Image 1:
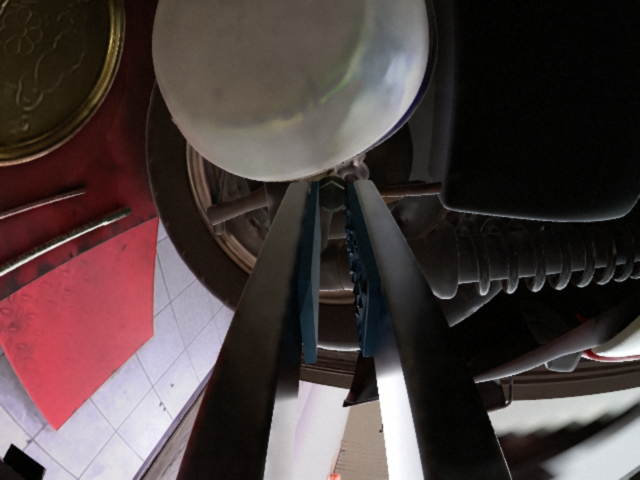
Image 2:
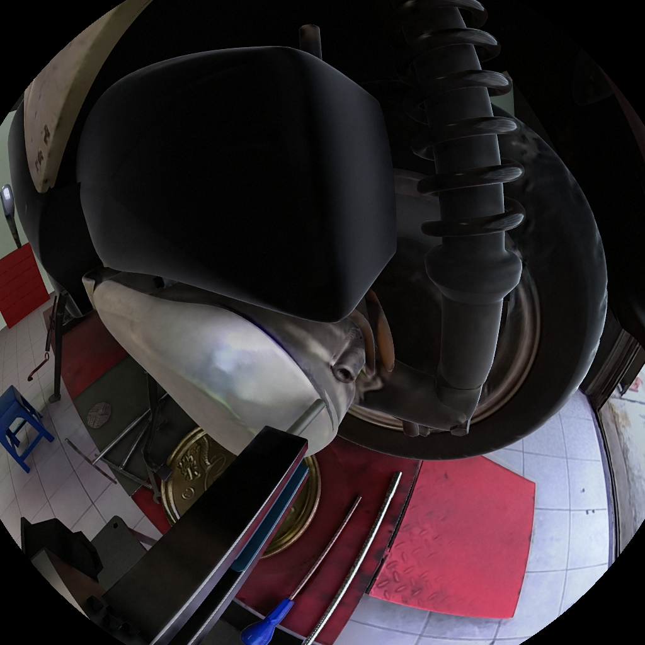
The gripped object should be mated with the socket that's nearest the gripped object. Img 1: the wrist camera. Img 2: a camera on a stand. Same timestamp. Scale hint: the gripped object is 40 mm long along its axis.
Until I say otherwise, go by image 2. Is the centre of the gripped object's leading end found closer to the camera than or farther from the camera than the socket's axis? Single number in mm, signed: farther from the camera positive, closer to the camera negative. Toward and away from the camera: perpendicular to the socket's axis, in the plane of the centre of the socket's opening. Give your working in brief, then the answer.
Image 2: leading end at (321, 402), socket at (343, 374)
Image 1: leading end at (334, 180), socket at (349, 179)
Let g be the gap along the axis, d the offset away from image 2's camera, and s the offset to the right in image 2
s ≈ -1.6 mm
In image 2 it looks 18.8 mm out along the axis: 0.77 g + 0.64 d = 18.8
In image 1 it looks -4.7 mm across the axis (right is positive): -0.95 d + 0.31 s = -4.7
Solving: g = 20.7 mm, d = 4.4 mm
Final answer: 4.4
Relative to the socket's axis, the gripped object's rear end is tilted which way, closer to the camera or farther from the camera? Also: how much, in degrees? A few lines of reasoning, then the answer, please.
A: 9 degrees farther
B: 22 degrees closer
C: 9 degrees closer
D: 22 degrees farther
Leading end at (321, 402)
20 mm back along its center line: (299, 425)
If it were straight, that would be at (301, 431)
The difference has a component of 2.6 px closer to the camera
At about 0.86 px/mm, that's 2.6 / 0.86 = 3.0 mm
Its rear end leans asin(3.0 / 20) = 9° that way, so its leading end points farther from the camera
Final answer: C
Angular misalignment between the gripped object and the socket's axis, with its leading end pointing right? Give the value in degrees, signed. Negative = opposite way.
6
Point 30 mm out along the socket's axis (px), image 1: (338, 191)
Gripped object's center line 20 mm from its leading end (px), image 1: (333, 187)
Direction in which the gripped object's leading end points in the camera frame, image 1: [0.07, -0.33, 0.94]
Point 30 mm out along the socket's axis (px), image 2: (317, 413)
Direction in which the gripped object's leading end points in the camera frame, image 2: [0.50, -0.34, 0.79]
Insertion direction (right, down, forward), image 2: [0.46, -0.51, 0.72]
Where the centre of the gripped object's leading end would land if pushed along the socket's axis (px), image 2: (338, 377)
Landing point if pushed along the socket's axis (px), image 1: (342, 173)
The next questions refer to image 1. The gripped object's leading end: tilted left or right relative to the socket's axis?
Left
